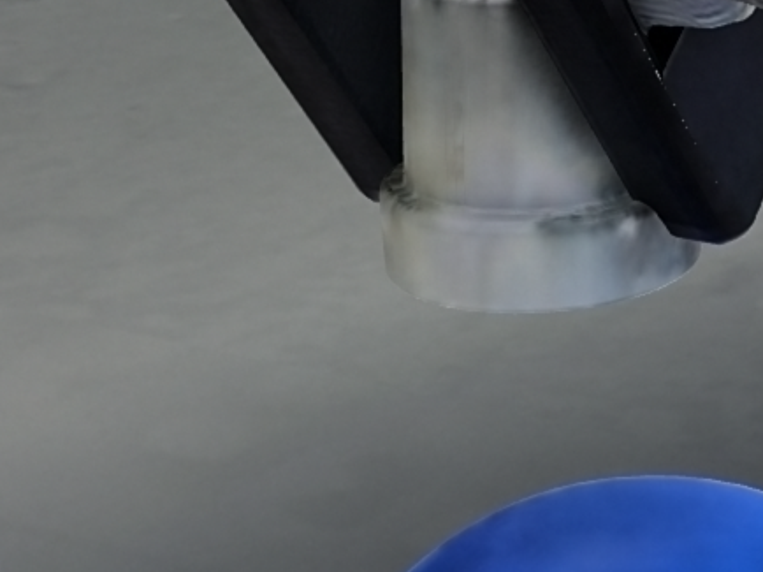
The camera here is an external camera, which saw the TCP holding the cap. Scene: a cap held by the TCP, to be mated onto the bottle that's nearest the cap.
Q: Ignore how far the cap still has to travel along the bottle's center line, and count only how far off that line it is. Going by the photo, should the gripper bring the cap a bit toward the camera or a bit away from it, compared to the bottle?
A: A bit toward the camera, 3 mm.
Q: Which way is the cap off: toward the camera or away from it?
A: Away from the camera, 3 mm.
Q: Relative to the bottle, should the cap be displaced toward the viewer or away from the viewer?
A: Toward the viewer
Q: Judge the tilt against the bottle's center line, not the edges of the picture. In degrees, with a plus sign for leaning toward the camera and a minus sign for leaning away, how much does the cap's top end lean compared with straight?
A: -3.6°
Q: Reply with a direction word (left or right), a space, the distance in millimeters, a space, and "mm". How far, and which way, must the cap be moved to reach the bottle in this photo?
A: right 4 mm
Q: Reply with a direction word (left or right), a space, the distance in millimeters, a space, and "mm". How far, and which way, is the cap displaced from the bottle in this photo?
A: left 4 mm
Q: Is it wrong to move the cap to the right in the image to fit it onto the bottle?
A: No
